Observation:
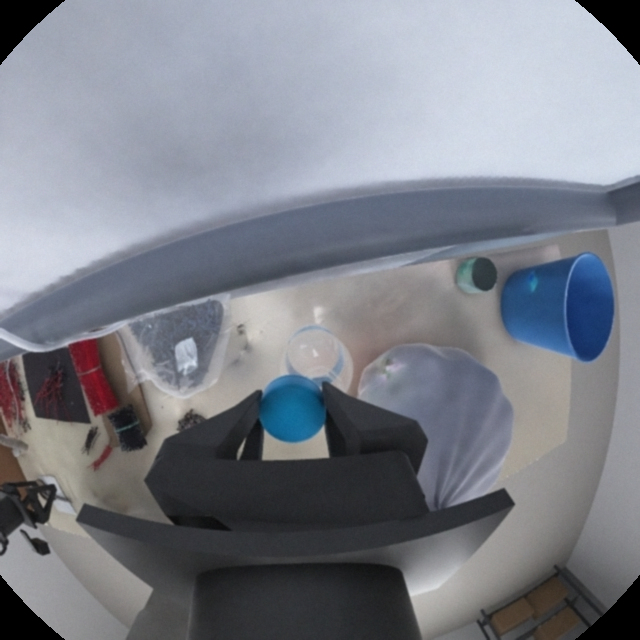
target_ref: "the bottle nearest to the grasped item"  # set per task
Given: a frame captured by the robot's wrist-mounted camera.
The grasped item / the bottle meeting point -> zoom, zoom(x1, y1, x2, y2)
zoom(210, 290, 390, 470)
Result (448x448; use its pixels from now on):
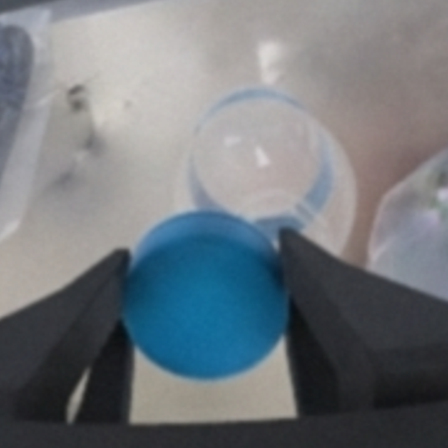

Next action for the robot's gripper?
Tilt the grasped item's tail end 6° toward the viewer, pivoting on its leading end. Shift the grasped item 17 mm to the right and 7 mm away from the viewer. Then slide it straight on.
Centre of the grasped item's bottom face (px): [206, 282]
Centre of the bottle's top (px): [277, 259]
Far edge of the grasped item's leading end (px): [211, 348]
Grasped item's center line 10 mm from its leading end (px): [205, 304]
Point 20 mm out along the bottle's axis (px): [282, 286]
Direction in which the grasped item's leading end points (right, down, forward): [-0.06, -0.16, 0.99]
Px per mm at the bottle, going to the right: 3.9
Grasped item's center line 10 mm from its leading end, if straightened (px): [204, 299]
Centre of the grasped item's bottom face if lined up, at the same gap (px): [287, 308]
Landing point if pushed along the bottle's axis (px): [211, 237]
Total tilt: 6°
